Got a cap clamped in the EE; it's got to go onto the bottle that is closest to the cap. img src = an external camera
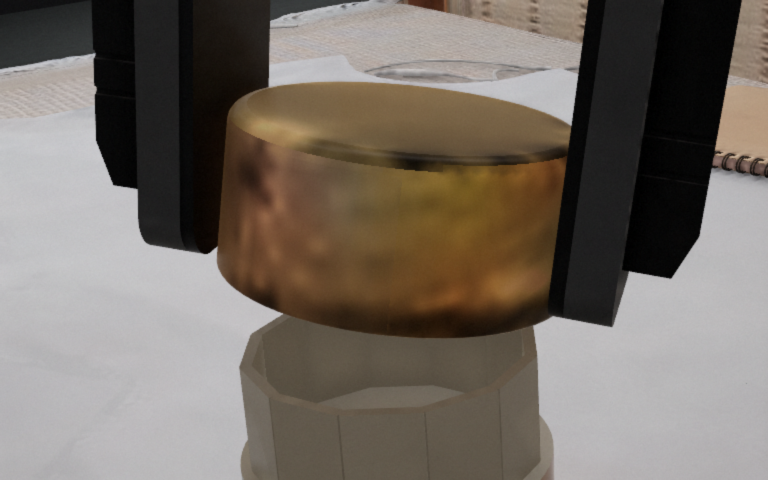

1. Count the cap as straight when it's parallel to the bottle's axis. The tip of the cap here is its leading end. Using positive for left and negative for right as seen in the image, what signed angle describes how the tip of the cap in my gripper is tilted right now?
9.6°
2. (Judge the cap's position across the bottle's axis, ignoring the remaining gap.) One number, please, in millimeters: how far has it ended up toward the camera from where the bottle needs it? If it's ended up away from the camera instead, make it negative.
-2.1 mm
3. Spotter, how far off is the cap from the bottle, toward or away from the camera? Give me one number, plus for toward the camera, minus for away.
-2.1 mm
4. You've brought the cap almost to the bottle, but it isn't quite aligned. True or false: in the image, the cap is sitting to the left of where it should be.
False
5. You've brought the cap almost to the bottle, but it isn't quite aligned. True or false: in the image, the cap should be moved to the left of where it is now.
True
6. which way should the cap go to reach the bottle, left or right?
left
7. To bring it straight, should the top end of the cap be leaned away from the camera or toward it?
Lean it 2.6 degrees toward the camera.
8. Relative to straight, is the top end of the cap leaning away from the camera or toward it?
It leans 2.6 degrees away from the camera.
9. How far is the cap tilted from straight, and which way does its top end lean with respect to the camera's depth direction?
2.6 degrees, top end away from the camera
